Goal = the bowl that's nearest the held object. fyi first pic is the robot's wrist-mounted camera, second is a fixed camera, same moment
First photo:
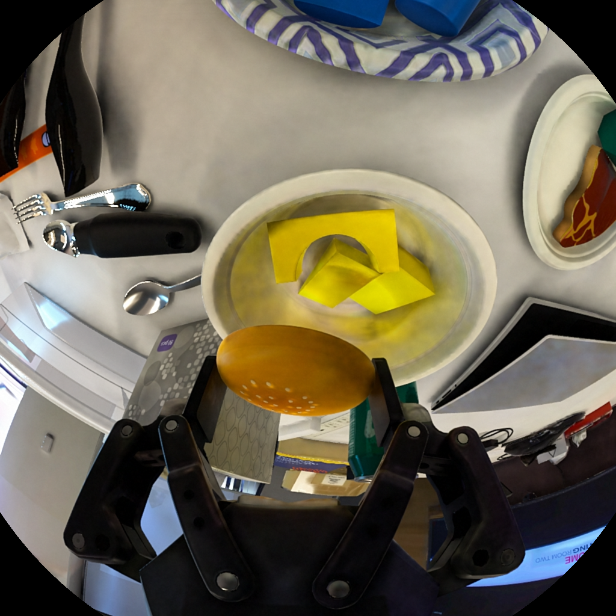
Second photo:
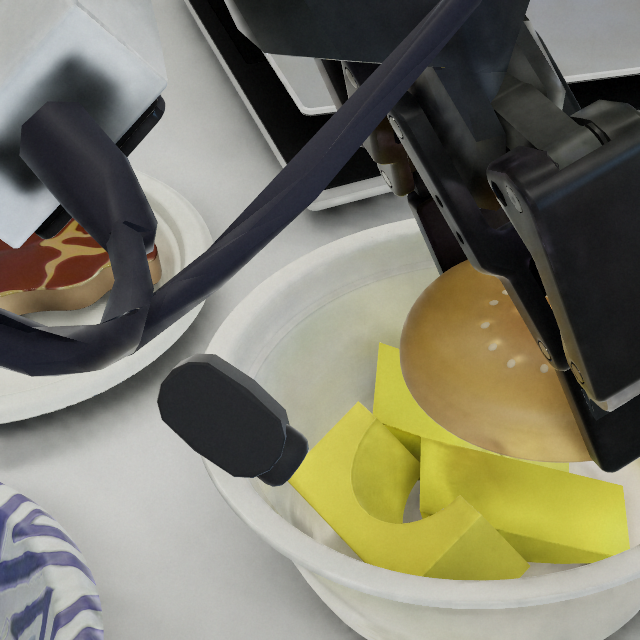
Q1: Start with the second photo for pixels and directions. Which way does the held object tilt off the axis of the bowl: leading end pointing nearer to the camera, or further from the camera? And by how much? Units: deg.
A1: 2° nearer

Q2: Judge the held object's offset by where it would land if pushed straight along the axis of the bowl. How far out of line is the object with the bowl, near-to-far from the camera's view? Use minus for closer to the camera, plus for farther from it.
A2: -18.6 mm

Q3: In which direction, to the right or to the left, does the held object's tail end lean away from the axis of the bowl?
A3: right

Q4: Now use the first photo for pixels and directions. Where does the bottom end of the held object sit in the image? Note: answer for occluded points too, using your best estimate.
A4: (295, 368)

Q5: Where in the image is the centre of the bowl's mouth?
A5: (350, 325)

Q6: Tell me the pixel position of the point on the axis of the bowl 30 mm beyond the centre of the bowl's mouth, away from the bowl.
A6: (350, 378)

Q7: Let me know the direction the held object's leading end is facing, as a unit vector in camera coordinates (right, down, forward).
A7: [0.10, -0.78, 0.62]

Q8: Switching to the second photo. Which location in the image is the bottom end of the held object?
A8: (548, 364)

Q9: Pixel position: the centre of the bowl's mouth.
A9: (476, 382)

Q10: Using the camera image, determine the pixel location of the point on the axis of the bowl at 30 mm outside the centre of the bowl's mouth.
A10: (475, 295)

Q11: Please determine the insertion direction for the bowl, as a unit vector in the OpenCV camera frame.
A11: [0.07, 0.77, 0.63]

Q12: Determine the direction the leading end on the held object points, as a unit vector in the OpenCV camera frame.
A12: [-0.01, 0.79, 0.62]

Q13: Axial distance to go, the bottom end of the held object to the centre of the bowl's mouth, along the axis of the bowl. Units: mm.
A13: 22.9 mm

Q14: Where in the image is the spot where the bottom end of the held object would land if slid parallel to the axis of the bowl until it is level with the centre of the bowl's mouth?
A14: (547, 430)

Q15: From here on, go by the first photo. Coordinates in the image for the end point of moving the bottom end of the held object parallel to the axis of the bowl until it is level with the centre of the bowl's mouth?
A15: (301, 331)
